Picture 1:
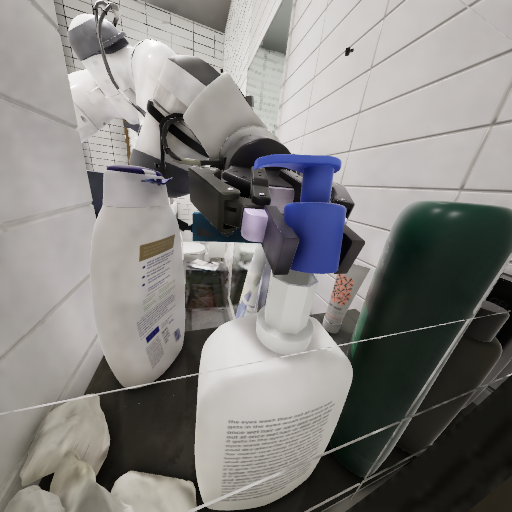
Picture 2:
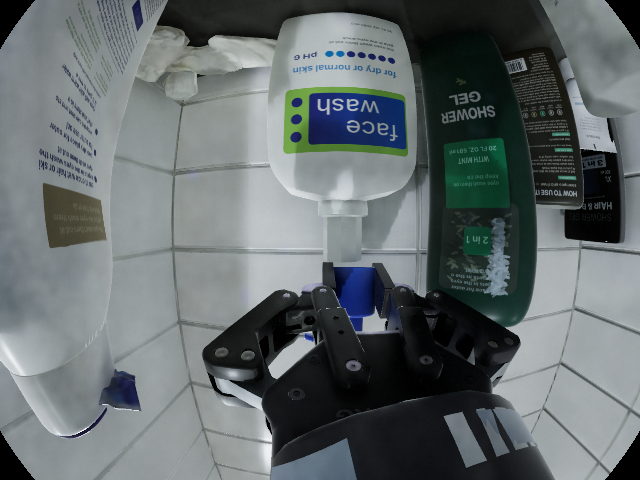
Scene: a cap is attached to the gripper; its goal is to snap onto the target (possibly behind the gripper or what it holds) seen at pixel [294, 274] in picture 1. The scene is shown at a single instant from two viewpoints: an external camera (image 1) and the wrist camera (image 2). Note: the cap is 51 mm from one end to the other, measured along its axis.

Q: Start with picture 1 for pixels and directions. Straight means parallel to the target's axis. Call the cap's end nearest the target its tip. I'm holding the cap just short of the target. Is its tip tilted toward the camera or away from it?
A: Toward the camera.
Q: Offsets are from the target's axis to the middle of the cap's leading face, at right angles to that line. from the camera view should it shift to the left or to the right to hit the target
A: to the left
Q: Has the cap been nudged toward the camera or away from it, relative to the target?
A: Away from it
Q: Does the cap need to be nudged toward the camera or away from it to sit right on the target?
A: Toward it
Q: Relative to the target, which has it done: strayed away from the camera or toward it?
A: away
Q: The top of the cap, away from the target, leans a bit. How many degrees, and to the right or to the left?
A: 6° to the left
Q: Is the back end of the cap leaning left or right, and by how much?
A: Left, 6°
